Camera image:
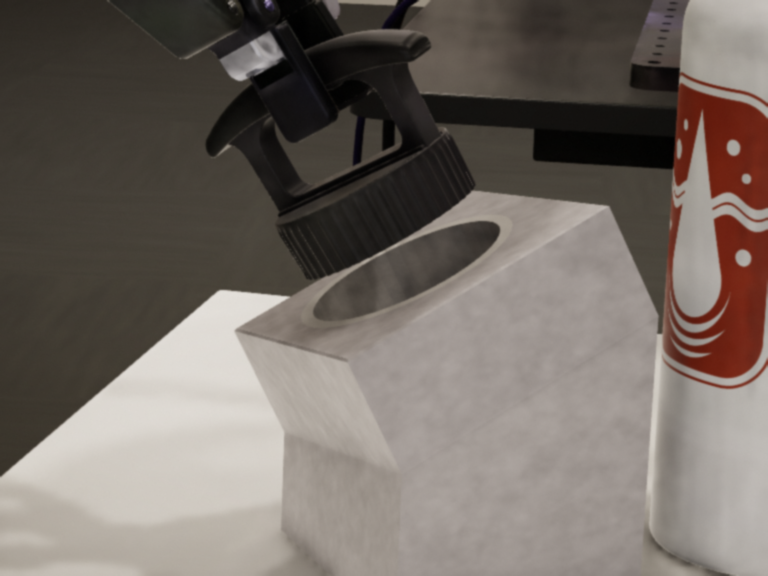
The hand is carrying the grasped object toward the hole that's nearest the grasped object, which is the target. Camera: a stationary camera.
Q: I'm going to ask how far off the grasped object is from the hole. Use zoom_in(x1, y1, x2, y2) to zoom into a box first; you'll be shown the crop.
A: zoom_in(250, 80, 570, 400)
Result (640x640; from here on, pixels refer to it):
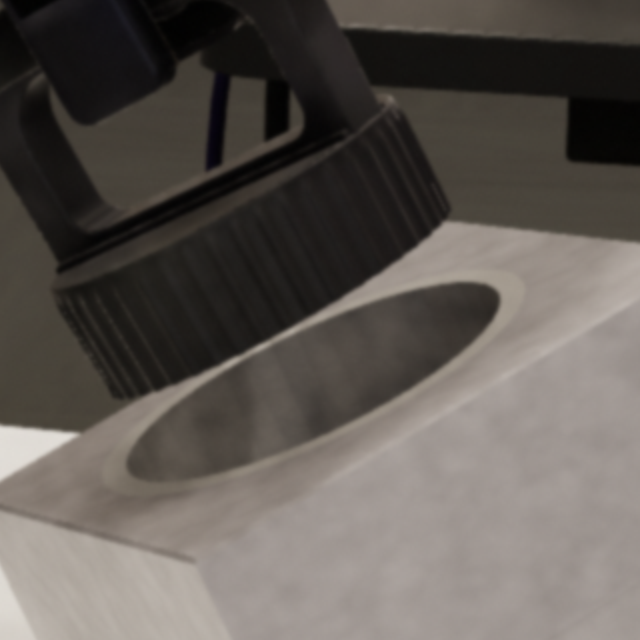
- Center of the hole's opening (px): (312, 380)
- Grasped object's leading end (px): (282, 302)
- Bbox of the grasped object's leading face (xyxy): [112, 204, 452, 401]
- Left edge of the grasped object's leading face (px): (112, 397)
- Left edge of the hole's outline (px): (126, 468)
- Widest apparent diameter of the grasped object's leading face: 389 px
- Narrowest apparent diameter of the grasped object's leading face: 53 px
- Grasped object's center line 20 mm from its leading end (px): (226, 202)
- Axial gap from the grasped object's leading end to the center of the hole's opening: 15.3 mm
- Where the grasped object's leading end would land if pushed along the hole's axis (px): (318, 378)
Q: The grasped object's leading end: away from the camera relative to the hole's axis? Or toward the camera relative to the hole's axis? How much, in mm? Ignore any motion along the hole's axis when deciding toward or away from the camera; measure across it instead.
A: 0.6 mm toward
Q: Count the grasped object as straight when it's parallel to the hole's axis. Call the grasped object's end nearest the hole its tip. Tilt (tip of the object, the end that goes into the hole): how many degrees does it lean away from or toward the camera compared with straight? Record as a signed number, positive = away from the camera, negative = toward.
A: -6.0°
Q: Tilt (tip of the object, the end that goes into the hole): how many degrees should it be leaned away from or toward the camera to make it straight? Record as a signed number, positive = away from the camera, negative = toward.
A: 6.0°
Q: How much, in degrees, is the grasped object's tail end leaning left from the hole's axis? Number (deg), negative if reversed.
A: 4.0
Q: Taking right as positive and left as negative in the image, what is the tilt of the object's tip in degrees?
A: 4.0°
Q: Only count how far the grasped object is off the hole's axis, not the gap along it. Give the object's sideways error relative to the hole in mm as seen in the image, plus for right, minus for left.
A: +1.1 mm
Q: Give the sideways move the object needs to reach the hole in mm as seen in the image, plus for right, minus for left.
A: -1.1 mm
